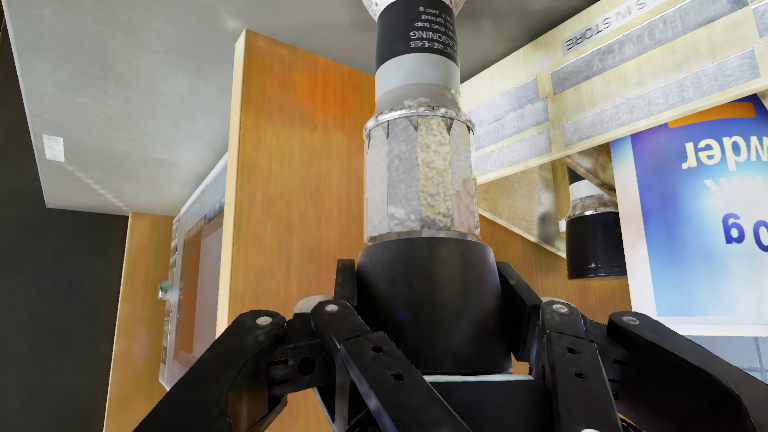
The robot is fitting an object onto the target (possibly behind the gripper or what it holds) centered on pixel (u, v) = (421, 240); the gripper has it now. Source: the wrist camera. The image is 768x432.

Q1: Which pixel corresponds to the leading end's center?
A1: (424, 252)
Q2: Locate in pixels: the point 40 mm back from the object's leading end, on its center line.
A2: (428, 361)
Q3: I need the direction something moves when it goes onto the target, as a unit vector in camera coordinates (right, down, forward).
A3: [-0.02, -0.97, 0.23]
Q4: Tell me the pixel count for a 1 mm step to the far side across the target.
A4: 0.4
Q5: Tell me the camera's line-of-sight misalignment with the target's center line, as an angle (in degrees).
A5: 80°
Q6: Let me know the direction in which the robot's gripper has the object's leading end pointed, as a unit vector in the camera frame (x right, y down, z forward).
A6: [-0.01, -0.96, 0.29]
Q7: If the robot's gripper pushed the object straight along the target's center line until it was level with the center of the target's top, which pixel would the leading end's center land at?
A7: (423, 233)
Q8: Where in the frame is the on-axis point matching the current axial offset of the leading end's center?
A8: (422, 258)
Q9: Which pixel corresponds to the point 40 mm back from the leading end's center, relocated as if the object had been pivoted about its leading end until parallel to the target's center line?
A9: (429, 360)
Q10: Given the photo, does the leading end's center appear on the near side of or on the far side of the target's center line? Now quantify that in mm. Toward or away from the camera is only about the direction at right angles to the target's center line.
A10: Unclear from this view: somewhere between 28.0 mm to the near side and 16.0 mm to the near side. A closer look or another angle would help.
